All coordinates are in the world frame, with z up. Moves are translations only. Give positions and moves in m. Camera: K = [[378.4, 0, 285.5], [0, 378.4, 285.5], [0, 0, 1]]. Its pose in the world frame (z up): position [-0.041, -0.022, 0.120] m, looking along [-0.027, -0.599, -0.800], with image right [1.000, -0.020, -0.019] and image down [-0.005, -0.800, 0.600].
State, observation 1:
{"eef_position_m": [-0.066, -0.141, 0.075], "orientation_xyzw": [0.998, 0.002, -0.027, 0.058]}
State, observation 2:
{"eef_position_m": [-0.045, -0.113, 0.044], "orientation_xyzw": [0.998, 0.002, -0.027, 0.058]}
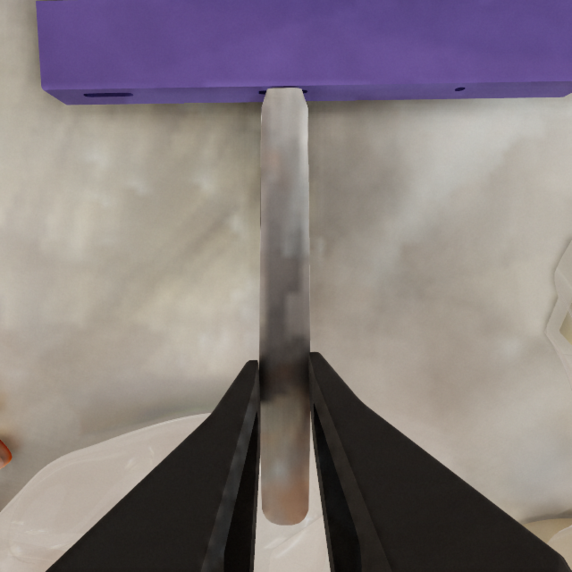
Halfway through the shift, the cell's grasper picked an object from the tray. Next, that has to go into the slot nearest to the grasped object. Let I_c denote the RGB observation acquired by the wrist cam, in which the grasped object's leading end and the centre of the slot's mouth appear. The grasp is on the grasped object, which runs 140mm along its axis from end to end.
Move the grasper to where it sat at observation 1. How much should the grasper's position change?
[-0.021, -0.028, 0.031]
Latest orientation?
[0.998, 0.002, -0.027, 0.058]
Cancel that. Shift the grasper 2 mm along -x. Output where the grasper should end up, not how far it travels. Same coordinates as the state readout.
[-0.047, -0.113, 0.044]
